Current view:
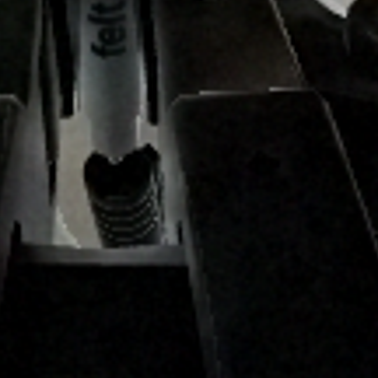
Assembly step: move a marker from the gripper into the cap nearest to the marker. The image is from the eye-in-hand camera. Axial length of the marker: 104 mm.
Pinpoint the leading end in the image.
(115, 159)
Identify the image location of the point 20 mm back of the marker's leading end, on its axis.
(111, 86)
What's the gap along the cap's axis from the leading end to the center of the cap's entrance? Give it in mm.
2.8 mm
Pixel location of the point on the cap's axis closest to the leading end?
(114, 160)
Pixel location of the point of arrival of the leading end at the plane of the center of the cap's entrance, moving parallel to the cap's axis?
(117, 169)
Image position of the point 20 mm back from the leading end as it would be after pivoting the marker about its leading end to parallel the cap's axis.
(98, 85)
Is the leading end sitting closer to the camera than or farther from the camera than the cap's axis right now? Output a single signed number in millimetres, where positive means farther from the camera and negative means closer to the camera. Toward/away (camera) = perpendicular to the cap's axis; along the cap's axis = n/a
0.1
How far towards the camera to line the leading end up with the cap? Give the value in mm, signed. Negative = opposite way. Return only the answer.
0.1
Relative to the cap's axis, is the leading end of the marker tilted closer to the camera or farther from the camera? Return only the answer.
farther
